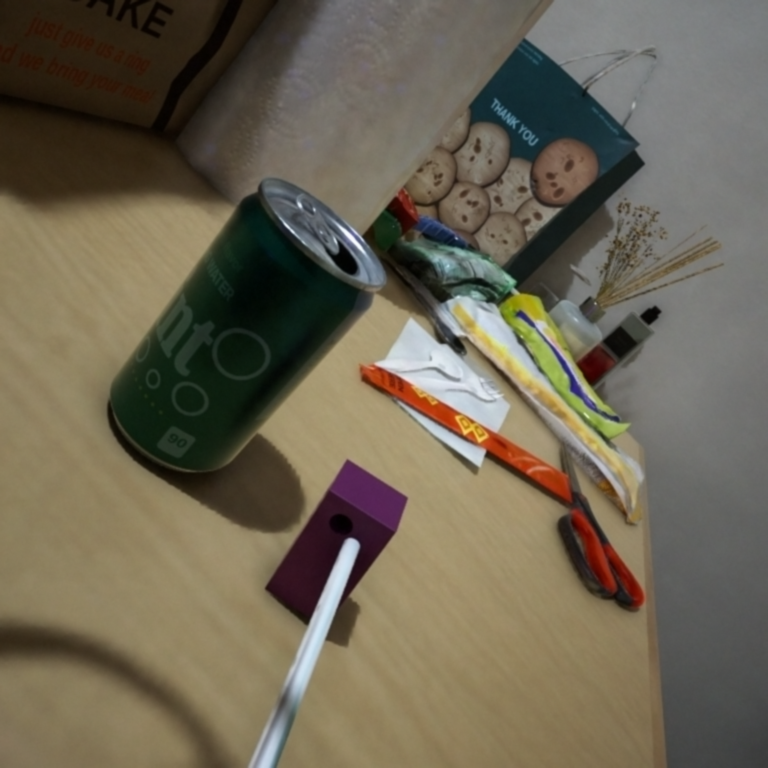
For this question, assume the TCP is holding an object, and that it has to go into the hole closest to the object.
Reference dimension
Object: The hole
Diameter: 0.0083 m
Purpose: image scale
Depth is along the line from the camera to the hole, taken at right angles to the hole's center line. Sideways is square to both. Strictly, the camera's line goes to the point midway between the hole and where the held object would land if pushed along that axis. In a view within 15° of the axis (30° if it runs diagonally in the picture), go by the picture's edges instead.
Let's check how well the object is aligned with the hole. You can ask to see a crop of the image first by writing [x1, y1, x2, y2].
[300, 500, 440, 640]
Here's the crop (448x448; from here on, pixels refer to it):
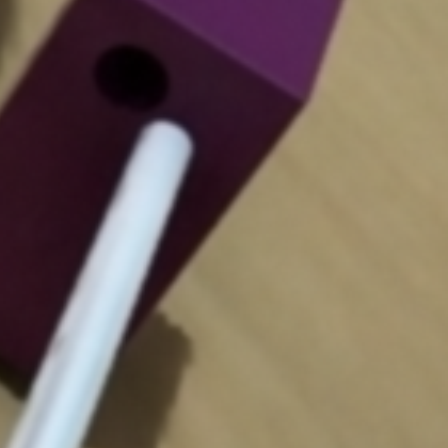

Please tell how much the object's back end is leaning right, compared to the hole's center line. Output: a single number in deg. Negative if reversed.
1.3

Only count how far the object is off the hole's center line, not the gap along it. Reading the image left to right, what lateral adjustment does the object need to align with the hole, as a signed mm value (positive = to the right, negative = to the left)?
-6 mm

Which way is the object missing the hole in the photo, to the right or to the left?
It's missing it to the right.

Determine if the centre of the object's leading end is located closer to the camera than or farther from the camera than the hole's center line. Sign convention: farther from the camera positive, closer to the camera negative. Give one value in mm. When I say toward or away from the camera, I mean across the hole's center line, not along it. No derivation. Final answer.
5

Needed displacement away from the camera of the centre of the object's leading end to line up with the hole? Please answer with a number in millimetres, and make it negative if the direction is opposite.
-5
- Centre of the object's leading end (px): (165,145)
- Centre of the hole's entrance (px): (131,79)
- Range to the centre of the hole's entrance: 21.7 cm
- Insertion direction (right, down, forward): [0.21, -0.34, 0.92]
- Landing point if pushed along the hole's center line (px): (169,136)
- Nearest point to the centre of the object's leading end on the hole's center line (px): (126,87)
